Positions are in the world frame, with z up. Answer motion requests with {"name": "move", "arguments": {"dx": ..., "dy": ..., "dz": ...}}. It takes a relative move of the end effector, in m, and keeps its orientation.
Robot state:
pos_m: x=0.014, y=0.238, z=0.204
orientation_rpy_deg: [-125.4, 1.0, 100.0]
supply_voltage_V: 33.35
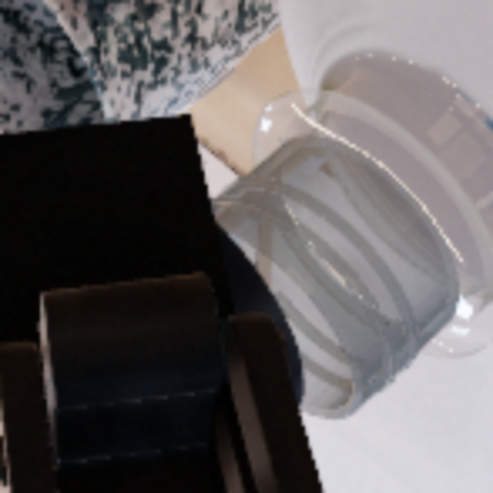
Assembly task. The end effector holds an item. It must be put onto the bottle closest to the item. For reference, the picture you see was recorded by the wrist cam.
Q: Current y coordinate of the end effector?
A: 0.238
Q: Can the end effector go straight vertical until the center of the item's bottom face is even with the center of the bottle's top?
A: {"name": "move", "arguments": {"dx": 0.000, "dy": 0.000, "dz": -0.005}}
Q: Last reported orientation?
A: [-125.4, 1.0, 100.0]
